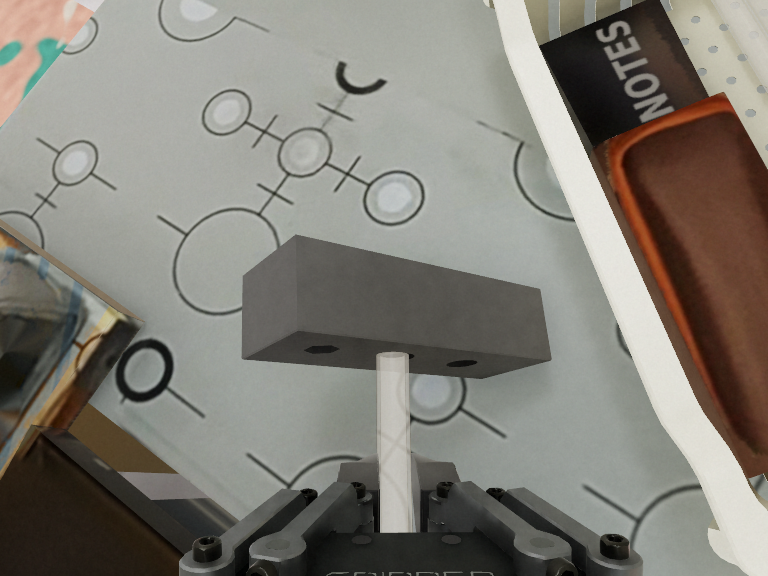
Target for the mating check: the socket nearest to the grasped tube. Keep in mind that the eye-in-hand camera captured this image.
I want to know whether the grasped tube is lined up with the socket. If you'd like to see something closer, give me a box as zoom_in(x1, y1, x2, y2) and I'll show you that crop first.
zoom_in(300, 340, 450, 490)
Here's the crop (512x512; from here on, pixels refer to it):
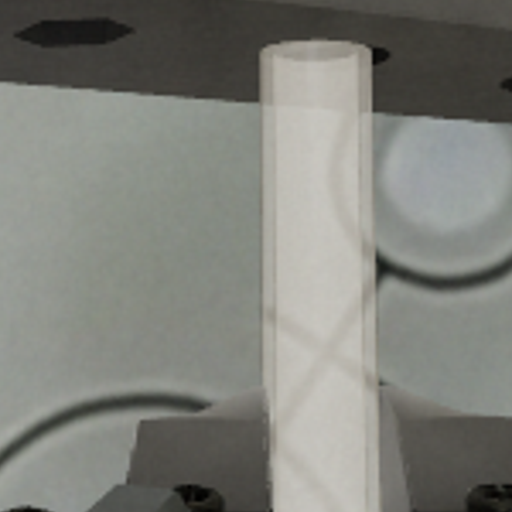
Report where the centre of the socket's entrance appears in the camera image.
(333, 58)
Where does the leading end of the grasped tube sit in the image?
(315, 52)
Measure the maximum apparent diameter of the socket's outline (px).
115 px
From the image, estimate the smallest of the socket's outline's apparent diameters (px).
26 px
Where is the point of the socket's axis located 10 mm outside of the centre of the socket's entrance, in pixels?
(340, 141)
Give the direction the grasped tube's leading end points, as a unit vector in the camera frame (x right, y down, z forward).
[-0.01, -0.95, 0.32]
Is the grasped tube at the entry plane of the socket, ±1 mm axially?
yes
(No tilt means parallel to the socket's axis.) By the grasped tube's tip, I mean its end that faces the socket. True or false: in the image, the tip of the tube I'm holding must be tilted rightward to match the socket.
False
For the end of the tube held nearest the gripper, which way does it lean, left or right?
left
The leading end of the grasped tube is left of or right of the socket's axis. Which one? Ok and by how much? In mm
left, 2 mm
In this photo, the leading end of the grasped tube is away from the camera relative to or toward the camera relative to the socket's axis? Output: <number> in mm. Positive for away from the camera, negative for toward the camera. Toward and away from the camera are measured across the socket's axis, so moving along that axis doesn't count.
-7
